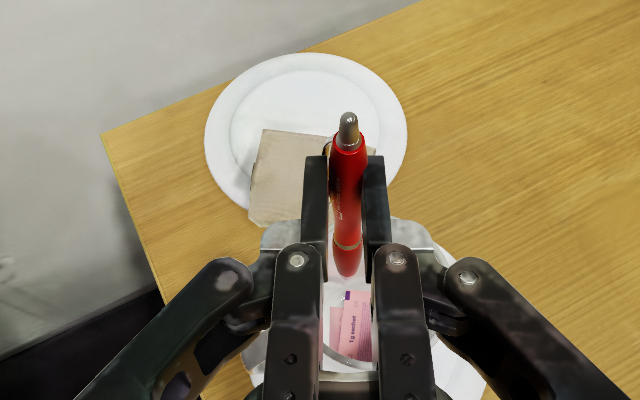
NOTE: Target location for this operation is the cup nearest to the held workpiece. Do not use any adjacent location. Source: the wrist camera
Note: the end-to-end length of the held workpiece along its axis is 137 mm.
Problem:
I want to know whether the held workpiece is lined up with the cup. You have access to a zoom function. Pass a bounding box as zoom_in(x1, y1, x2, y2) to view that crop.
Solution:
zoom_in(230, 90, 540, 400)
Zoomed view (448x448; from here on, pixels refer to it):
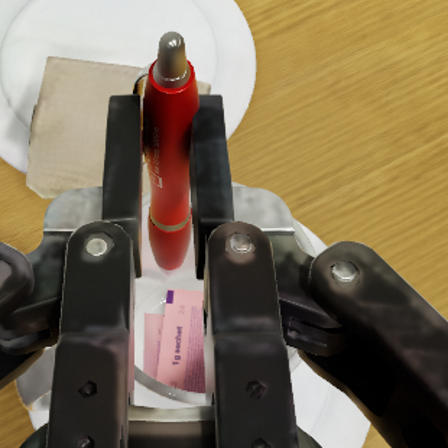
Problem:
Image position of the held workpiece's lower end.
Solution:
[169, 270]
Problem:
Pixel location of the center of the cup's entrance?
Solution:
[206, 282]
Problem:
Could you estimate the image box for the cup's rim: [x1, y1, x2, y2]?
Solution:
[99, 184, 315, 393]
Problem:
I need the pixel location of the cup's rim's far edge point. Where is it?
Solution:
[216, 184]
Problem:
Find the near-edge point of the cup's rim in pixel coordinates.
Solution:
[195, 393]
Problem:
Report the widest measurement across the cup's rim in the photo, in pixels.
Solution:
216
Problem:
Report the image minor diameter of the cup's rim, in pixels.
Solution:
206
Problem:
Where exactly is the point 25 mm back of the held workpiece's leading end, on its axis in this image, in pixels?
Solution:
[169, 244]
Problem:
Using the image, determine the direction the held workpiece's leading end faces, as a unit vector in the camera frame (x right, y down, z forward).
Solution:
[0.04, 0.46, 0.89]
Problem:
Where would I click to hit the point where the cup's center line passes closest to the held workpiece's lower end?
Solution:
[210, 260]
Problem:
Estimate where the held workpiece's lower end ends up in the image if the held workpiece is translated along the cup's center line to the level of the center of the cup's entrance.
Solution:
[168, 291]
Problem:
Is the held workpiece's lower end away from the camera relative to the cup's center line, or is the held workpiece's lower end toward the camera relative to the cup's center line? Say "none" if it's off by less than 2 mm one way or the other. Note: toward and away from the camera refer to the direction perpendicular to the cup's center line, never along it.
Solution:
Toward
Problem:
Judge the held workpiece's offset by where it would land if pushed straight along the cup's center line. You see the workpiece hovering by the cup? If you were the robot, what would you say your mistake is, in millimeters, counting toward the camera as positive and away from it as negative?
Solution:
+5.3 mm
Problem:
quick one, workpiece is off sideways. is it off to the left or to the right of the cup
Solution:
to the left
